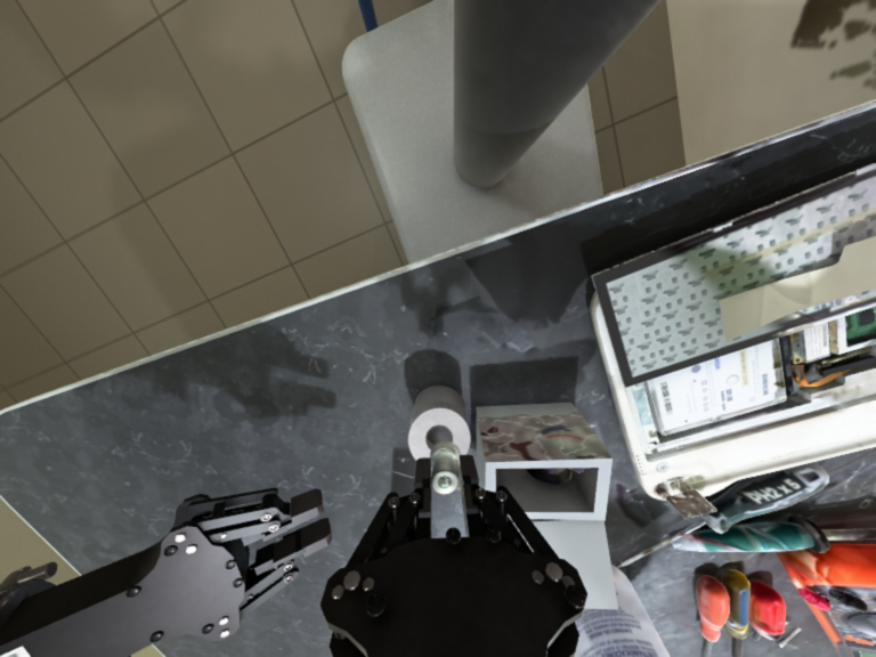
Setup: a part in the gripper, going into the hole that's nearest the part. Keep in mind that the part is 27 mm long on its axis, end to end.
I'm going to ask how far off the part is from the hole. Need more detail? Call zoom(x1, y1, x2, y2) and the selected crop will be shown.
zoom(380, 390, 500, 510)
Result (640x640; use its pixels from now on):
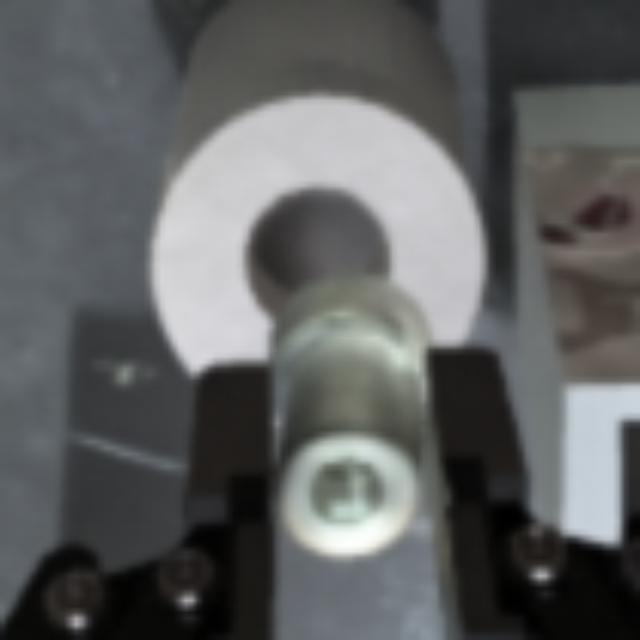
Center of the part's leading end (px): [351, 345]
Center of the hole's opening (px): [319, 262]
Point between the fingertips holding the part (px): [348, 396]
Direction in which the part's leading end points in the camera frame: [-0.04, -0.21, 0.98]
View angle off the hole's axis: 20 degrees
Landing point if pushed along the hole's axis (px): [334, 240]
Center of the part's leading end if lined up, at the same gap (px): [333, 371]
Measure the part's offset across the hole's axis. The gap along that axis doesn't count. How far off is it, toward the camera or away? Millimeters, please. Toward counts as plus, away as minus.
+3 mm
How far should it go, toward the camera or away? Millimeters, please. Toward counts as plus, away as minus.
-3 mm
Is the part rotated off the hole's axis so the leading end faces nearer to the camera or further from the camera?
Nearer
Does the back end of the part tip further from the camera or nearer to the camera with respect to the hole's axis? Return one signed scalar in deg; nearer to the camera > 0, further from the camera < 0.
-13
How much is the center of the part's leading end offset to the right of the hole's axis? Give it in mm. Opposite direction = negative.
+3
